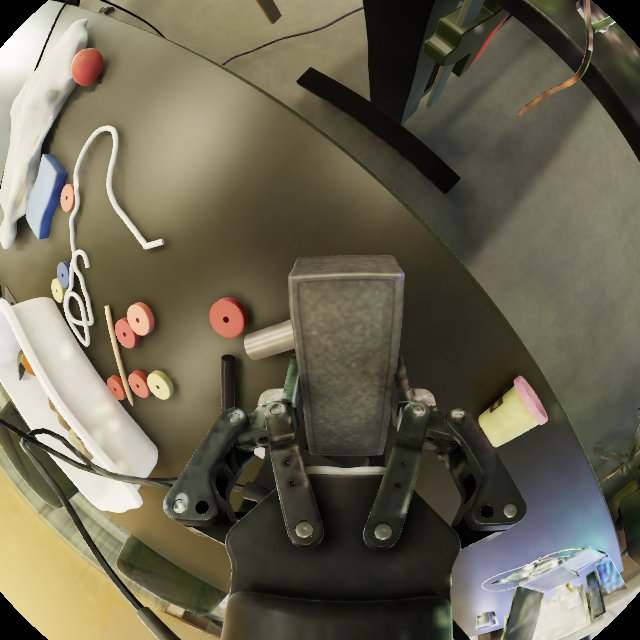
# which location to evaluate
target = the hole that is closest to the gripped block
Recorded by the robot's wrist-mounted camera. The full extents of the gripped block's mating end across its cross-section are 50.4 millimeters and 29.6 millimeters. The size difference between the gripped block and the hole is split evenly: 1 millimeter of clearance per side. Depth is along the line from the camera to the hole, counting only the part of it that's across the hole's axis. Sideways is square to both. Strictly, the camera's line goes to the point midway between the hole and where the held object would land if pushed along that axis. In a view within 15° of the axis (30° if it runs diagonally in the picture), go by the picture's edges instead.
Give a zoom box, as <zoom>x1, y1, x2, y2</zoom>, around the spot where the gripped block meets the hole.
<zoom>230, 220, 550, 540</zoom>
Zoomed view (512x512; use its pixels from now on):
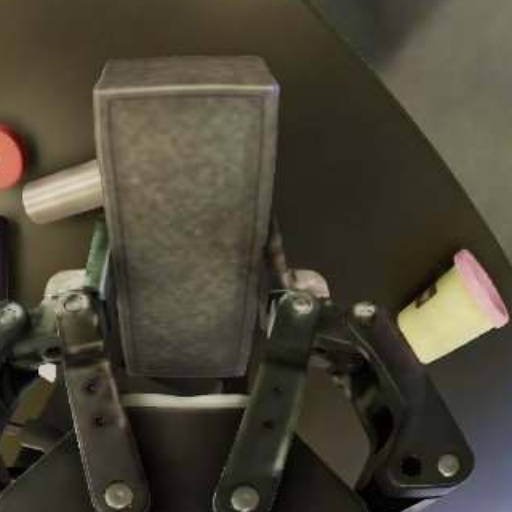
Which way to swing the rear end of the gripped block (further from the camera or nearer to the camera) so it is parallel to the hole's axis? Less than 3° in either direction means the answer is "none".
Further
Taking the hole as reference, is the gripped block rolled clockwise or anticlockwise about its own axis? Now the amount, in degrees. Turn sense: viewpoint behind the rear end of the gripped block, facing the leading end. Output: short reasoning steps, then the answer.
Across its leading end, its midline runs from (130, 352) to (241, 351)
Matched to the hole, that would run from (131, 344) to (241, 359)
So it's rolled about 10° anticlockwise
So: Anticlockwise, 10°
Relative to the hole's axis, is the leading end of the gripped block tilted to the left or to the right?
Right
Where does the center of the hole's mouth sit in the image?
(171, 383)
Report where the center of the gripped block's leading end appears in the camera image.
(185, 352)
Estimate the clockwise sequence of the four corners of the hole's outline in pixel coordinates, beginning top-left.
(129, 340), (223, 380), (216, 427), (111, 385)
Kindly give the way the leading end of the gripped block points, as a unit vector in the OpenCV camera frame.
[0.05, 0.88, 0.47]
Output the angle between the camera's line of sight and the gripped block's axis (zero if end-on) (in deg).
38°
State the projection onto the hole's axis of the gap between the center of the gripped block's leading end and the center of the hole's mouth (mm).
22.9 mm
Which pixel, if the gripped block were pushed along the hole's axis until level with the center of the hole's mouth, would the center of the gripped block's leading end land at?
(165, 382)
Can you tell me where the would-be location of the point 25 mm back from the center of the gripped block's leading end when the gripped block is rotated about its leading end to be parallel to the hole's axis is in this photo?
(211, 315)
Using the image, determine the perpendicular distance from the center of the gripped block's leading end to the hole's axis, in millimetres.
3.1 mm
